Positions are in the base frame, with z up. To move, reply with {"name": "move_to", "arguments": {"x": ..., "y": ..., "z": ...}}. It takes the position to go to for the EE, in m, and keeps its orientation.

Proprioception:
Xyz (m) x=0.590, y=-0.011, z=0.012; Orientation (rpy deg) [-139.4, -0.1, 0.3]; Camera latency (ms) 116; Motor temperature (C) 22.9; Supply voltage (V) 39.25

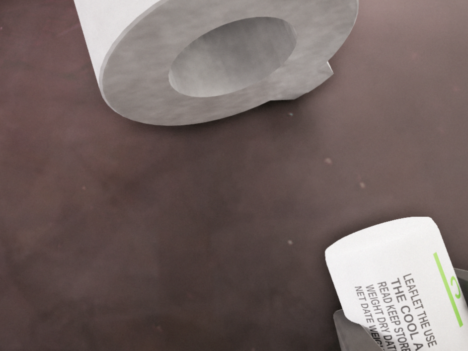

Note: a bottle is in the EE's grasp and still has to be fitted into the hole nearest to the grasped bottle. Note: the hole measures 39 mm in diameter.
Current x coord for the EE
0.590 m
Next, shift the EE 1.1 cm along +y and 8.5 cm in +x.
{"name": "move_to", "arguments": {"x": 0.675, "y": 0.000, "z": 0.012}}
